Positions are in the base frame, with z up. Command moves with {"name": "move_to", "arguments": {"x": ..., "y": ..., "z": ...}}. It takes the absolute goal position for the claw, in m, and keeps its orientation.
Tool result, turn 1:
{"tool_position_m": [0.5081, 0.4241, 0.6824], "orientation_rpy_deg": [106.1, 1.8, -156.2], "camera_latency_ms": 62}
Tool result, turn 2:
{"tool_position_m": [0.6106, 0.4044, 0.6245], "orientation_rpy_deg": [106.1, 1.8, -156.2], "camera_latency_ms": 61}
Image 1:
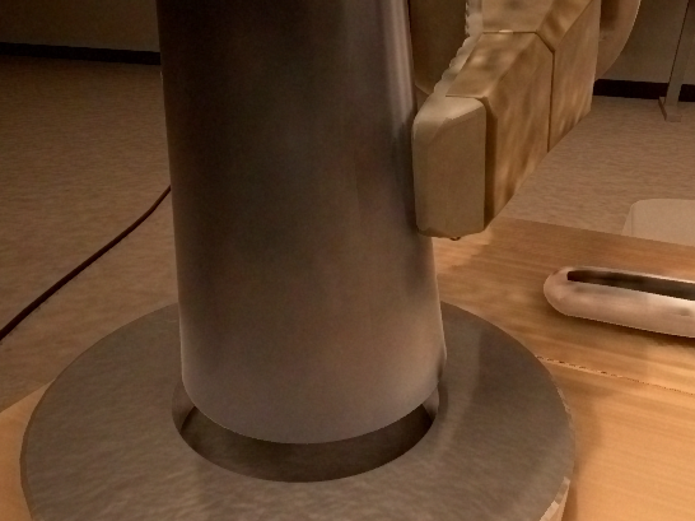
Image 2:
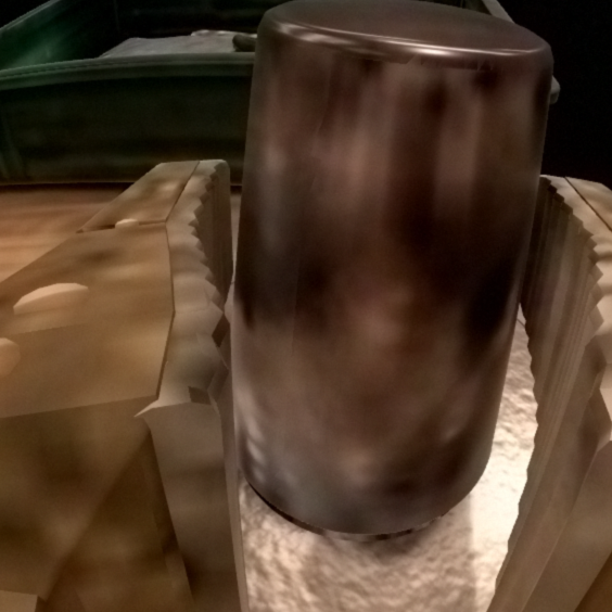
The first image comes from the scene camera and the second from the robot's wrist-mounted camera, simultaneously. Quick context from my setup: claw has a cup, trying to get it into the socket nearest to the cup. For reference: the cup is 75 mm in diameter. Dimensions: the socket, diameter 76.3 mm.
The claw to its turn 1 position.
{"name": "move_to", "arguments": {"x": 0.5081, "y": 0.4241, "z": 0.6824}}
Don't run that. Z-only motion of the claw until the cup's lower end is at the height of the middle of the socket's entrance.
{"name": "move_to", "arguments": {"x": 0.6106, "y": 0.4044, "z": 0.6142}}
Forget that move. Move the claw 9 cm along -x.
{"name": "move_to", "arguments": {"x": 0.5206, "y": 0.4044, "z": 0.6245}}
